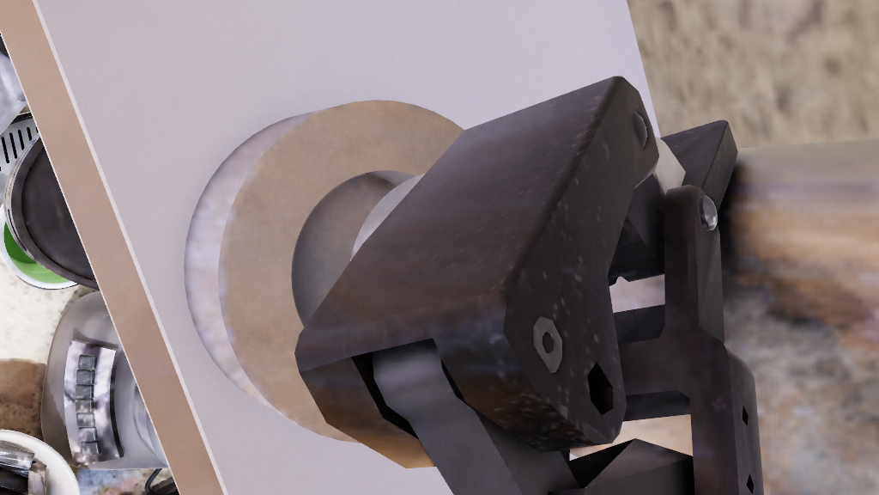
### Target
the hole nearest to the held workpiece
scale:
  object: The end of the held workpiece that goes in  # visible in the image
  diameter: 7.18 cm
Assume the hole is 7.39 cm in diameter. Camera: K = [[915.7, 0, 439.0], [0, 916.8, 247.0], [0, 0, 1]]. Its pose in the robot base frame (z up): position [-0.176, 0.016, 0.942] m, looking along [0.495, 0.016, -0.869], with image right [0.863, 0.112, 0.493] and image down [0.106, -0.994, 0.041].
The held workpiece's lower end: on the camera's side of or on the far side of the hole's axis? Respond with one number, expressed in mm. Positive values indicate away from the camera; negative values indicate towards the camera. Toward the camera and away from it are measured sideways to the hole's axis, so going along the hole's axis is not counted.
+3.8
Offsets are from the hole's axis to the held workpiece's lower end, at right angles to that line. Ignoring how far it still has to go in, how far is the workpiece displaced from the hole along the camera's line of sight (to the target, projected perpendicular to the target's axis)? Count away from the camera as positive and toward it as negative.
+3.8 mm
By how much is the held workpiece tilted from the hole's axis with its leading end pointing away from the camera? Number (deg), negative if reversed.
0
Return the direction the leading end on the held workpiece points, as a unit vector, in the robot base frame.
[0.01, 0.02, -1.00]
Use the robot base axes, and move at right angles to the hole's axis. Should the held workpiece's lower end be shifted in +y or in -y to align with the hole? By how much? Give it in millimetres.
-y, 1.1 mm
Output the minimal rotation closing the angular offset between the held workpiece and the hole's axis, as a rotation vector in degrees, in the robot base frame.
[-1, 0, 0]
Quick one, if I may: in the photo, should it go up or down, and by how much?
Down, 1.2 mm
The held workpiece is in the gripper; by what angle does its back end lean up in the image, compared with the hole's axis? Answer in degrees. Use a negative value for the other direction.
-1
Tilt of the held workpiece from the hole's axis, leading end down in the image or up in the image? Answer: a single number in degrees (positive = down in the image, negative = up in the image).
-1
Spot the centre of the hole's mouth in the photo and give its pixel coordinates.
(388, 272)
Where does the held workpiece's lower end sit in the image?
(444, 277)
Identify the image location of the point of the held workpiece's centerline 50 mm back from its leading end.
(530, 292)
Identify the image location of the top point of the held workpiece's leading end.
(460, 172)
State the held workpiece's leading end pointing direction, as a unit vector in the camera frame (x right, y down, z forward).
[-0.48, -0.06, 0.87]
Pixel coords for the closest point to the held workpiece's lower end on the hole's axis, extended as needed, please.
(434, 279)
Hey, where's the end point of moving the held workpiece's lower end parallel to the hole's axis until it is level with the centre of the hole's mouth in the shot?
(397, 270)
